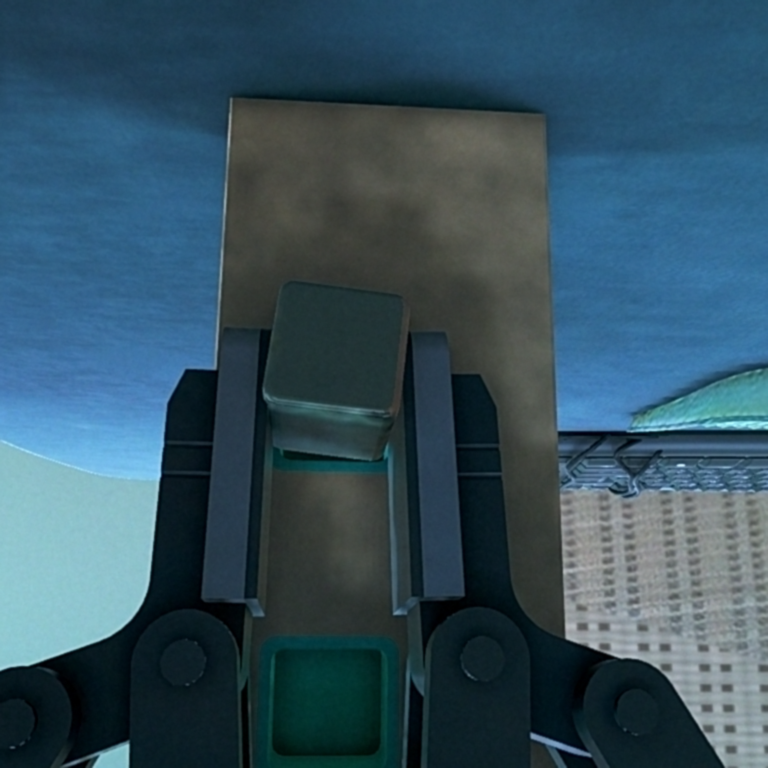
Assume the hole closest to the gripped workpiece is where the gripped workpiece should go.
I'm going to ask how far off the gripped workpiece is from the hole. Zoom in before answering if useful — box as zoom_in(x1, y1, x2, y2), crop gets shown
zoom_in(210, 330, 450, 570)
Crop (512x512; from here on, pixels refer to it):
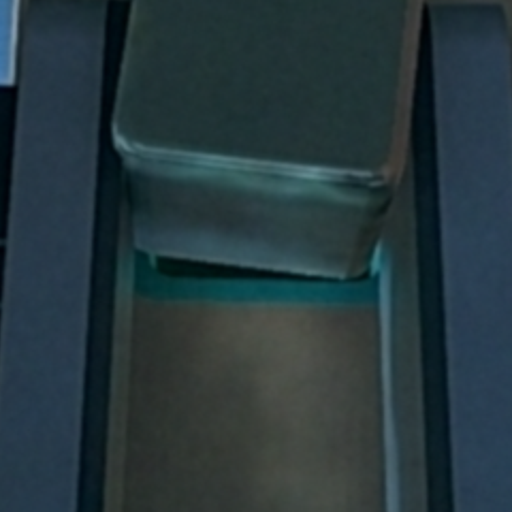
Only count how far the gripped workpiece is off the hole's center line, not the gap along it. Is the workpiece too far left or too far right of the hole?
left
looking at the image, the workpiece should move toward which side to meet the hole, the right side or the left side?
the right side
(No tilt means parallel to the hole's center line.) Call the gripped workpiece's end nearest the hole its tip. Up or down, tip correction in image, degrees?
Up 7°
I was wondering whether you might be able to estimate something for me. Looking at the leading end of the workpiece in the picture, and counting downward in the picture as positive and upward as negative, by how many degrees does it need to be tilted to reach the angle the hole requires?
-7°
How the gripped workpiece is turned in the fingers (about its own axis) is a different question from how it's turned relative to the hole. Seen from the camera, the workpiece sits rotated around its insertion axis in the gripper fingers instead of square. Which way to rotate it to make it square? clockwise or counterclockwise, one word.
counterclockwise
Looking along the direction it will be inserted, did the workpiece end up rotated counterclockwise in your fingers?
No
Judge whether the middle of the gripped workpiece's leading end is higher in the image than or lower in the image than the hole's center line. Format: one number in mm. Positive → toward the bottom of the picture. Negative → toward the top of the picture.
2.2
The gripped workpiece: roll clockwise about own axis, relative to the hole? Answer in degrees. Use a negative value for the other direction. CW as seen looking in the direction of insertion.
6
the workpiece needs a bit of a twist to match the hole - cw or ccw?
ccw
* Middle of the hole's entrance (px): [268, 164]
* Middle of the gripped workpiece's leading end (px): [262, 153]
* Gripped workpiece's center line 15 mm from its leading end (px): [269, 79]
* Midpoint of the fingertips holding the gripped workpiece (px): [263, 145]
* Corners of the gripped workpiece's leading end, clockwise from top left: [159, 26], [395, 58], [369, 285], [122, 253]
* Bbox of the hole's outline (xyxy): [147, 49, 384, 282]
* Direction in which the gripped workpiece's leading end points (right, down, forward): [-0.09, 0.35, 0.93]
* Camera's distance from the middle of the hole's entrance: 14.6 cm
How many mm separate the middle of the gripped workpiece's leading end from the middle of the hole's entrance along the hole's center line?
Hard to tell when looking along the axis: roughly 10 to 26 mm. A look from the side would help.
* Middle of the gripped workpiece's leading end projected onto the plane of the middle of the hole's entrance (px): [259, 190]
